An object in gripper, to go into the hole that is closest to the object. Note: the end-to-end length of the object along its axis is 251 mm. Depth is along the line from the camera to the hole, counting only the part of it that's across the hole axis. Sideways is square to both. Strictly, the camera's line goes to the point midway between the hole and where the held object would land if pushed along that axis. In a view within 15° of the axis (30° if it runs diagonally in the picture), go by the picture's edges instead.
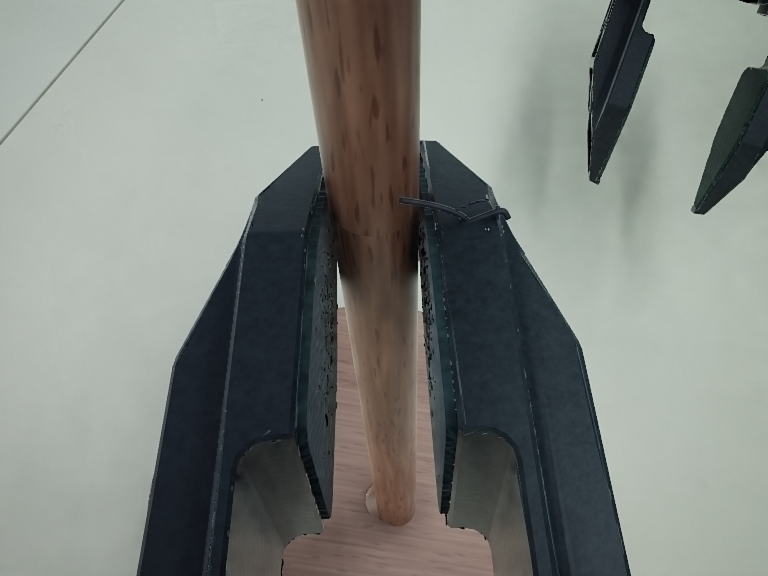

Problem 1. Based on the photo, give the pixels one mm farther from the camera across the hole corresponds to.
3.1

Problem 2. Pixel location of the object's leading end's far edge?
[404, 489]

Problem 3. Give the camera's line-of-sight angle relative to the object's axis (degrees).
15°

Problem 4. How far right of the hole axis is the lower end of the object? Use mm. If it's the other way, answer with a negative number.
4

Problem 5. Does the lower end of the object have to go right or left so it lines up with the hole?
left

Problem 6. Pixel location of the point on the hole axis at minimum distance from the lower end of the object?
[387, 496]

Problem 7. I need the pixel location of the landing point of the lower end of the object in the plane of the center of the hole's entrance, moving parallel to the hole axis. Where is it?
[394, 510]

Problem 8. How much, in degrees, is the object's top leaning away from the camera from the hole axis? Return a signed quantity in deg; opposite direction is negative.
-5

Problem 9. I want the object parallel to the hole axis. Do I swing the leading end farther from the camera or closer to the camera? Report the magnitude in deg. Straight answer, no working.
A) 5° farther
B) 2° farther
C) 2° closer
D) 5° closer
D

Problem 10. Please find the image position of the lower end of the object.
[396, 507]

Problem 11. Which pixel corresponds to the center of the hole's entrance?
[385, 499]

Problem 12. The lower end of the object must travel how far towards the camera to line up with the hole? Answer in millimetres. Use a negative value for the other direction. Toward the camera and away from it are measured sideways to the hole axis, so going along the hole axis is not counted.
-2

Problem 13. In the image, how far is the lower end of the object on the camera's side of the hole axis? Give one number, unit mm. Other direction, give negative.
2

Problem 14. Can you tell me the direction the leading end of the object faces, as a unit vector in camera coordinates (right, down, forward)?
[0.03, 0.52, 0.85]

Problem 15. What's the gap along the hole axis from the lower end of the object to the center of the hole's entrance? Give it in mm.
4 mm

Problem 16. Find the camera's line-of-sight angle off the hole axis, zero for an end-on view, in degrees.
18°
